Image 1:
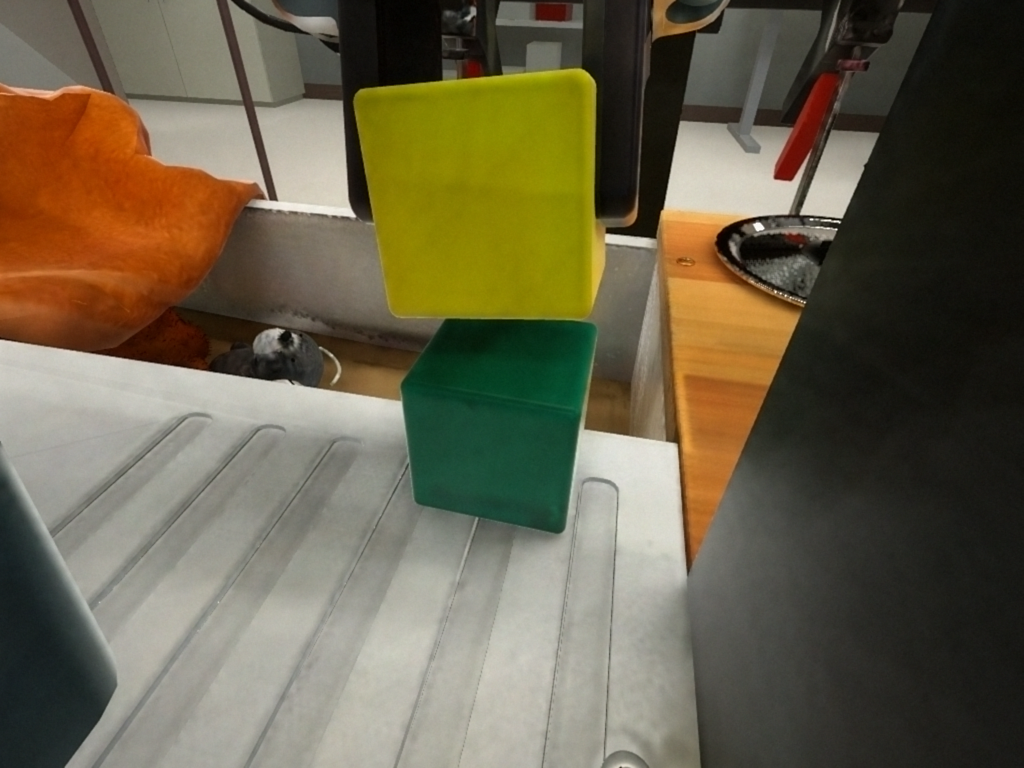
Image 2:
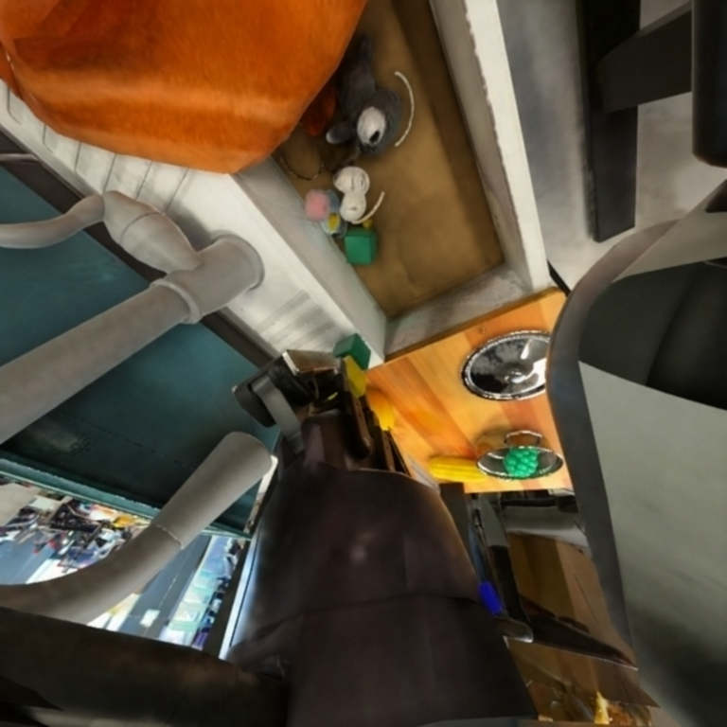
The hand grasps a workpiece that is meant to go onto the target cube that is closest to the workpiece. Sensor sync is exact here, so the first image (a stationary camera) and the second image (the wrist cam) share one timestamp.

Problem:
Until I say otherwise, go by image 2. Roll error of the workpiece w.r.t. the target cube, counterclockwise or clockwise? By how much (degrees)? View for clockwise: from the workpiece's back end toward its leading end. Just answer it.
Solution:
1° counterclockwise
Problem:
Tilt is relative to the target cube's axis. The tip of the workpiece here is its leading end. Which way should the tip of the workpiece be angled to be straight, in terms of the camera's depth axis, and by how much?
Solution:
Toward the camera, 13°
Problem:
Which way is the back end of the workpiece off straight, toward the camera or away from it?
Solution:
Toward the camera, by 13°.
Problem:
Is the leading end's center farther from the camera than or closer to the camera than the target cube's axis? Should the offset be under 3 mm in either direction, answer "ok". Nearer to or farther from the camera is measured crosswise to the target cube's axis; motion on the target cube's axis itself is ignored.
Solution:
ok
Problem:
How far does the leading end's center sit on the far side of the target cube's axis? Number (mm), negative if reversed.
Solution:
-0.1
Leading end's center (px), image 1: (508, 292)
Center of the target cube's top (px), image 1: (508, 348)
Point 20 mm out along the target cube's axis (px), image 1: (511, 237)
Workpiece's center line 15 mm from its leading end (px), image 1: (502, 195)
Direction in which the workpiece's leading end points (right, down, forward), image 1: [0.06, 0.90, 0.42]
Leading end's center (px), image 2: (346, 372)
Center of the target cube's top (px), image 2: (348, 365)
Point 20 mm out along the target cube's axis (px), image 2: (344, 379)
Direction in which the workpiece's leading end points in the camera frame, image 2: [0.08, -0.52, 0.85]
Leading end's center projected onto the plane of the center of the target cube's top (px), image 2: (348, 364)
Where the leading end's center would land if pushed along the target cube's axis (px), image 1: (507, 348)
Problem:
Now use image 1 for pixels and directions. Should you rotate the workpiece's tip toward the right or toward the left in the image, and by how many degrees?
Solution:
Toward the left, 5°
